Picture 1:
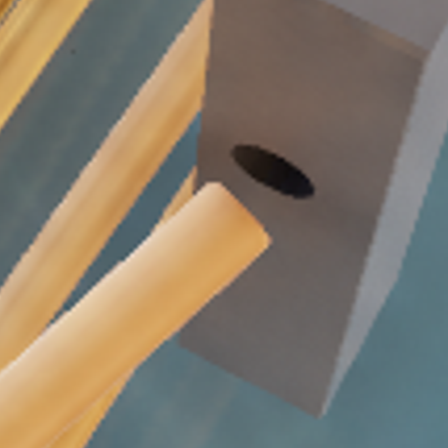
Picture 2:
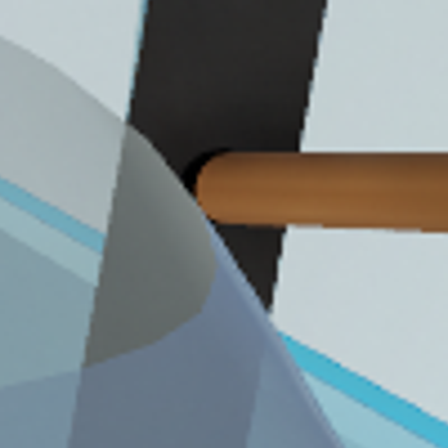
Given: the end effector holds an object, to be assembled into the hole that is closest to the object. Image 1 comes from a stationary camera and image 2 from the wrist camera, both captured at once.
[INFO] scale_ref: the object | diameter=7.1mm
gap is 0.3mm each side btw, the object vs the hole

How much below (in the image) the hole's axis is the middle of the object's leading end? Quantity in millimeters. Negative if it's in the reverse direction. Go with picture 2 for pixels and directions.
-1

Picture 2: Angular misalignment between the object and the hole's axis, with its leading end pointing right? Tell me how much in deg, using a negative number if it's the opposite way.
-21

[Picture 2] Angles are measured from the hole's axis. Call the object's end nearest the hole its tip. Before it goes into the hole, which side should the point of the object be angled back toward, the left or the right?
It should be angled back toward the right.

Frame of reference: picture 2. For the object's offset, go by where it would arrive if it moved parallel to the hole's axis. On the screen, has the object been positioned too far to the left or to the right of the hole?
It has been positioned too far to the right.

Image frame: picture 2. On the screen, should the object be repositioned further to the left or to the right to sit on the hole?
It should be repositioned further to the left.

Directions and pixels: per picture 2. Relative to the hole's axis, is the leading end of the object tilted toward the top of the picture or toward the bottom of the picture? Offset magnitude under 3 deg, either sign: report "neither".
down

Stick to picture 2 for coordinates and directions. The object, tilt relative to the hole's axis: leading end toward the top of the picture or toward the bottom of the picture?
down
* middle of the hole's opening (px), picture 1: (272, 171)
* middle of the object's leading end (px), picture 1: (243, 210)
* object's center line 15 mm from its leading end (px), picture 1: (109, 332)
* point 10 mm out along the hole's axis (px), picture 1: (216, 270)
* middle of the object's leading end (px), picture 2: (229, 188)
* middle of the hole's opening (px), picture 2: (220, 186)
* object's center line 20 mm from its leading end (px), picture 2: (315, 190)
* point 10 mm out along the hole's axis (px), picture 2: (222, 204)
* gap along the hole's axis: 4 mm
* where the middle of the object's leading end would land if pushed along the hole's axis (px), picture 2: (228, 181)
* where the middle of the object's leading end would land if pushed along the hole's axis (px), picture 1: (265, 171)

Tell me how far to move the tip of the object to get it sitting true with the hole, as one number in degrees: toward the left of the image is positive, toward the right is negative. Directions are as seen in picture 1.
18°
